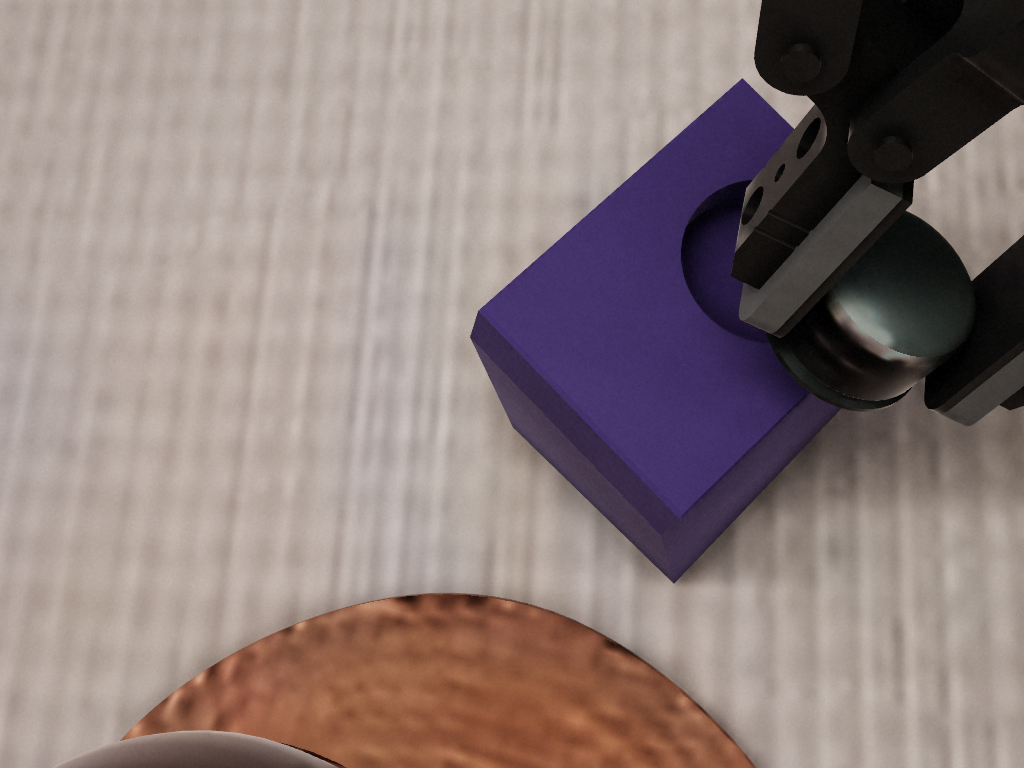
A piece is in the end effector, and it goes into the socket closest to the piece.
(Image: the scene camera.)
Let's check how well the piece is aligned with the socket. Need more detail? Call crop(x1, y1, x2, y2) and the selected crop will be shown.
crop(424, 50, 1024, 650)
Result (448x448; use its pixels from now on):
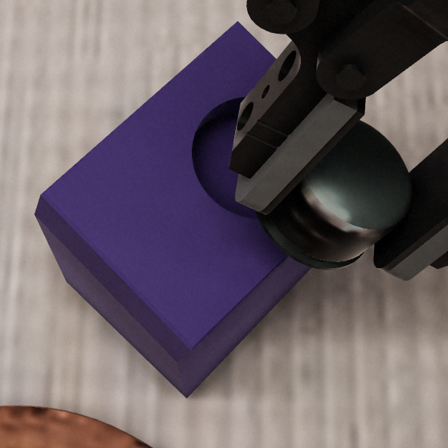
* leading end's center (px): (311, 209)
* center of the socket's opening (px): (255, 157)
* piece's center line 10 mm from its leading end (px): (336, 187)
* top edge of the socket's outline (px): (252, 96)
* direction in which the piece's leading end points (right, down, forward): [-0.36, 0.44, 0.82]
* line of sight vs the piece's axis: 44 deg
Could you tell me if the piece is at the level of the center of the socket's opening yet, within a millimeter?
no
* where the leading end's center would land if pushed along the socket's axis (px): (293, 226)
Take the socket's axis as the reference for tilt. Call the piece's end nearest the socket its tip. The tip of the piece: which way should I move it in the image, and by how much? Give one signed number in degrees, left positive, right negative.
-15°
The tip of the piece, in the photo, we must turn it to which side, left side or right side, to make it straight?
right
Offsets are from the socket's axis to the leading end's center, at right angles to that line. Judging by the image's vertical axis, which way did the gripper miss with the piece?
Down
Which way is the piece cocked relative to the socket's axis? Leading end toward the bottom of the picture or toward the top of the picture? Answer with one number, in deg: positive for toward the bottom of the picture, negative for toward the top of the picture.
12
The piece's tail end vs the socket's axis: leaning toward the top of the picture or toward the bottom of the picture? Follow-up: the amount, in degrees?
12 deg up
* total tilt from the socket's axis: 19 deg
